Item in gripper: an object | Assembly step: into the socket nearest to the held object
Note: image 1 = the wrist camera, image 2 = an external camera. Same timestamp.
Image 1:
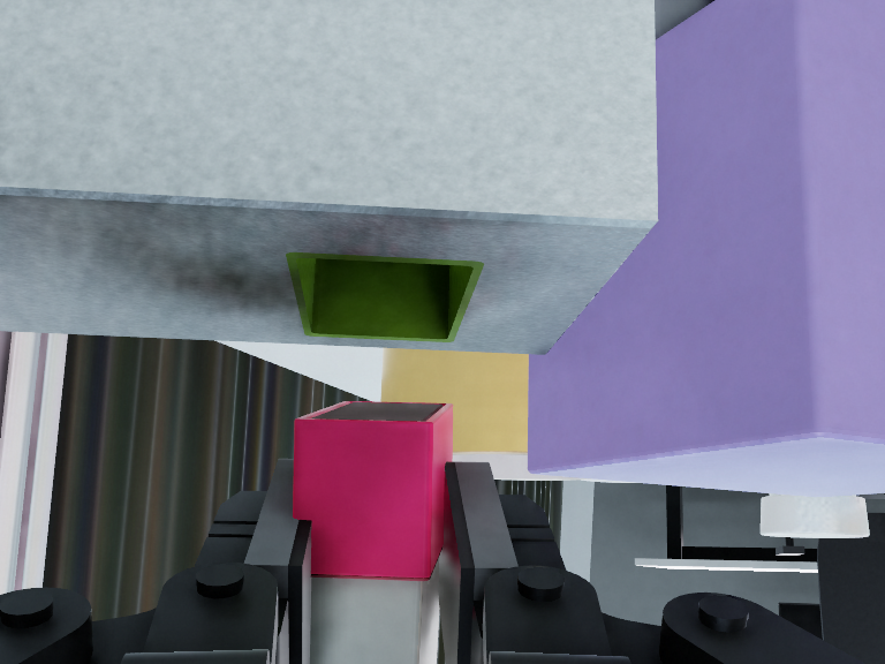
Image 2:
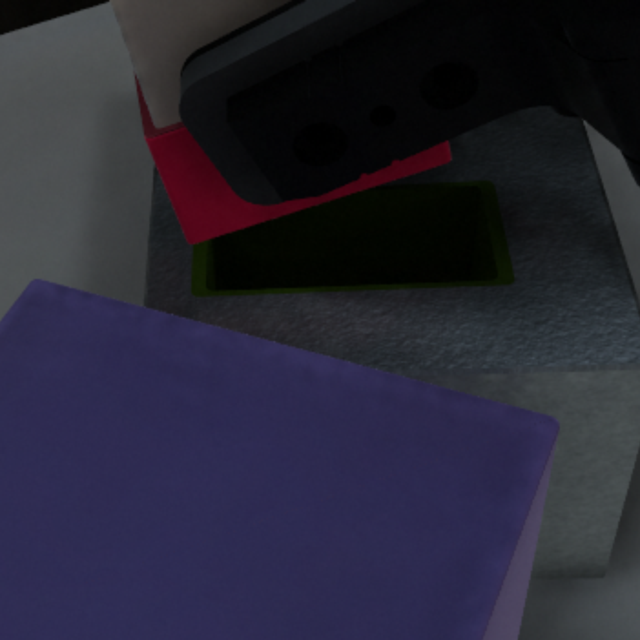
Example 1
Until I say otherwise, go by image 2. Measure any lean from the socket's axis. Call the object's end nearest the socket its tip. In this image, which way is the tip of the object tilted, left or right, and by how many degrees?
Right, 13 degrees

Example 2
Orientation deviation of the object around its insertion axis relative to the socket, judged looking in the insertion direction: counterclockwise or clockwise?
counterclockwise

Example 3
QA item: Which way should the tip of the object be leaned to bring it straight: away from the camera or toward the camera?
The tip should be leaned 2° toward the camera.

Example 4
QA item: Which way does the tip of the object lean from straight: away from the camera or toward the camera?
The tip leans 2° away from the camera.

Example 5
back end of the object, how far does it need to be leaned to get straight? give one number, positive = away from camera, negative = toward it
+2°

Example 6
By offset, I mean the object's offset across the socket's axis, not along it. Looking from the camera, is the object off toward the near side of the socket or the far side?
Near side

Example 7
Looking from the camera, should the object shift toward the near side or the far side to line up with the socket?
Far side

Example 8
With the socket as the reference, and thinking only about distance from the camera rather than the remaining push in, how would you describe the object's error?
Closer to the camera than the target

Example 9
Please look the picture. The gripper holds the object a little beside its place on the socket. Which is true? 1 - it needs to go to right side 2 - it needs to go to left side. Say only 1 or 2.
1

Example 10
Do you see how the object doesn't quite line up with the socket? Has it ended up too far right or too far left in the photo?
It's ended up too far left.
